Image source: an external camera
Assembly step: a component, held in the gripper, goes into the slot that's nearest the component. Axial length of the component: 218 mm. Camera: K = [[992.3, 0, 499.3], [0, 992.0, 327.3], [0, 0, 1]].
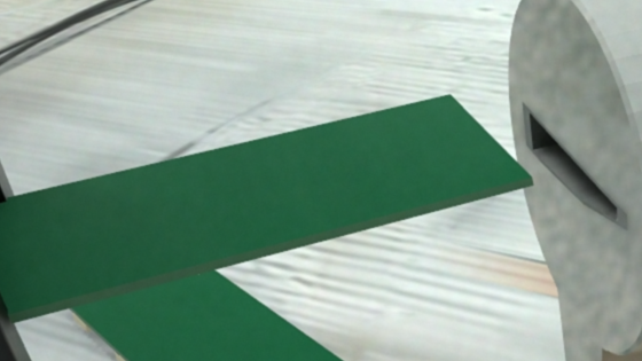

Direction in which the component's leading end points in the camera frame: [0.92, -0.28, 0.26]
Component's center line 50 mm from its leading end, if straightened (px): [126, 225]
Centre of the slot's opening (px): [570, 175]
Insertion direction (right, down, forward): [0.94, -0.26, 0.21]
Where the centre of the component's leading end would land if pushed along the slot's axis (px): [559, 126]
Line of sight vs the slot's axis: 71.8°
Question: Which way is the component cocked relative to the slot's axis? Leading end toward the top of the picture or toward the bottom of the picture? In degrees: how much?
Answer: Up, 1.1°
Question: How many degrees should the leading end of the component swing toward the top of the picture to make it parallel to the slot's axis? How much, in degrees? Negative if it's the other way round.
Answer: -1.1
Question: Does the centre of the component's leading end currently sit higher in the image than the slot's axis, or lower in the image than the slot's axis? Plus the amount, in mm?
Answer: Higher, 7.1 mm
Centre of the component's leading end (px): [490, 142]
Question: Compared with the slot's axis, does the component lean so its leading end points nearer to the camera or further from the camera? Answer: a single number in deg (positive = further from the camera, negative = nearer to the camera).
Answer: 3.0
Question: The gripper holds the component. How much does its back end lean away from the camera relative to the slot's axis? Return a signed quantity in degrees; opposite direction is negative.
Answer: -3.0
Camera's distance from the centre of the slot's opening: 14.5 cm
